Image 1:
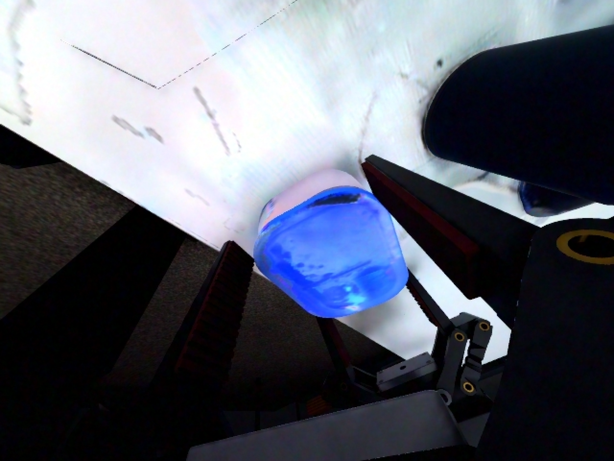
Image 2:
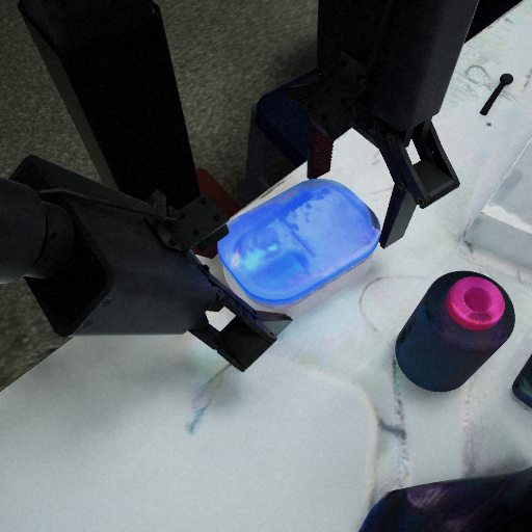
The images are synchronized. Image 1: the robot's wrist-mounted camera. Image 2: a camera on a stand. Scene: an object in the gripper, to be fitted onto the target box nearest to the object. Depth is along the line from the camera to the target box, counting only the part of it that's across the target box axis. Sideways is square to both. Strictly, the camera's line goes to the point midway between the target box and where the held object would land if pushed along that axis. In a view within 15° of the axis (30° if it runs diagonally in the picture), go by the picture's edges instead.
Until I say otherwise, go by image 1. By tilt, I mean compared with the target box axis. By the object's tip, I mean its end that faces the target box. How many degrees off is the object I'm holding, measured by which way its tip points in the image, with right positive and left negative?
5°
